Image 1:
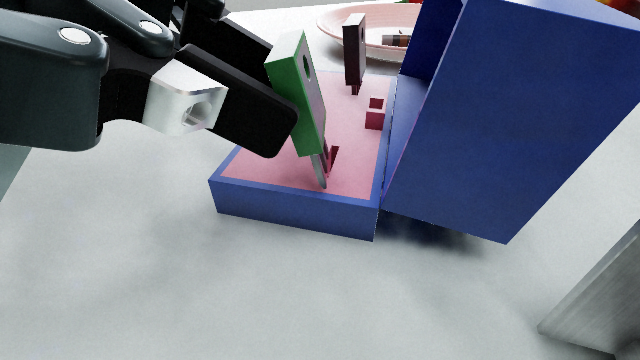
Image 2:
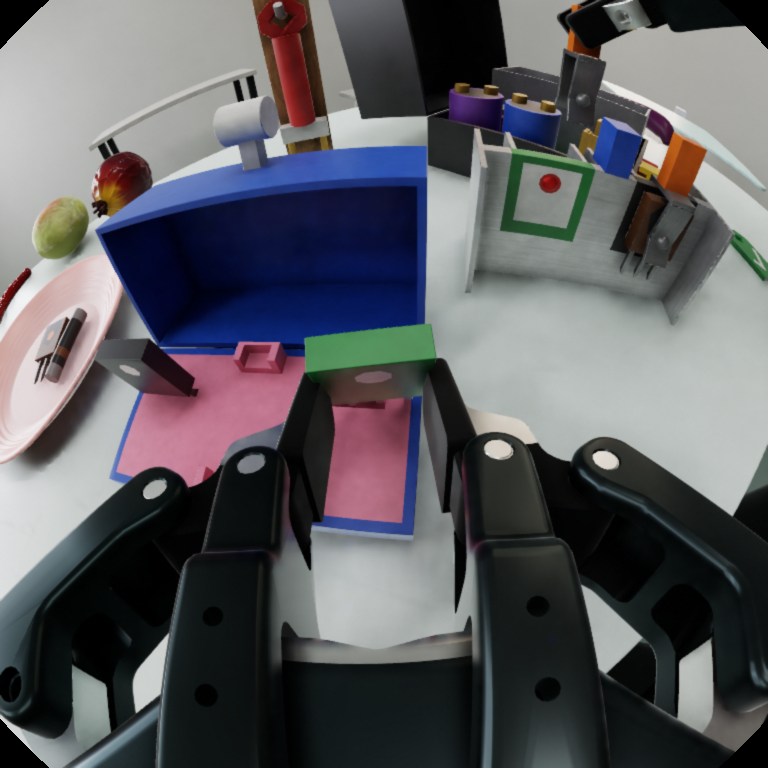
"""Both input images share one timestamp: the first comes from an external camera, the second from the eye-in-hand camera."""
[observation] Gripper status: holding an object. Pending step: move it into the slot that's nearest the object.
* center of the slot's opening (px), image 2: (353, 402)

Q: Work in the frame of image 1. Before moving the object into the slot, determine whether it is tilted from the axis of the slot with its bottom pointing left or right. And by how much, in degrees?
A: right, 15°

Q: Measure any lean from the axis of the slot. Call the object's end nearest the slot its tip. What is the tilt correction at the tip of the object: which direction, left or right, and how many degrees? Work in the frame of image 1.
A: Left, 15°
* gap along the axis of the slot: 1 mm
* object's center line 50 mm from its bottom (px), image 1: (289, 56)
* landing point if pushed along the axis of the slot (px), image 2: (381, 402)
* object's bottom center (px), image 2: (381, 401)

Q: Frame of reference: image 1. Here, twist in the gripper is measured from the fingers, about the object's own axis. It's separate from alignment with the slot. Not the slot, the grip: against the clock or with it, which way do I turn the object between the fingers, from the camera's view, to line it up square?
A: with
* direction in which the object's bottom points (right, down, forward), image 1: [0.25, 0.75, 0.61]

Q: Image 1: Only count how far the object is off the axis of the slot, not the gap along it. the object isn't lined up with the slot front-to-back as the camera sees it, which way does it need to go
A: back, away from the camera

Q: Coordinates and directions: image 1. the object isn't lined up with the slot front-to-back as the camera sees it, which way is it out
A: forward, toward the camera
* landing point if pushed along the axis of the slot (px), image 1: (326, 175)

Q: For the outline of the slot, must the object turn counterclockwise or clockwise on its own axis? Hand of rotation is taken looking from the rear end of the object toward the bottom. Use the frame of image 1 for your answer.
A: clockwise

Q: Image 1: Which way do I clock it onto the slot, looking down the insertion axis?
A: Clockwise
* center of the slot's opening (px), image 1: (330, 160)
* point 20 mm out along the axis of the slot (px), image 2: (344, 375)
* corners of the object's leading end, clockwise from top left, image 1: (325, 158), (329, 157), (327, 189), (322, 190)
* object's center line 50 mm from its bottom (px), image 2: (370, 353)
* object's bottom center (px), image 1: (326, 172)

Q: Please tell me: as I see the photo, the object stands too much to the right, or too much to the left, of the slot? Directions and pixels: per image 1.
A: Too much to the left
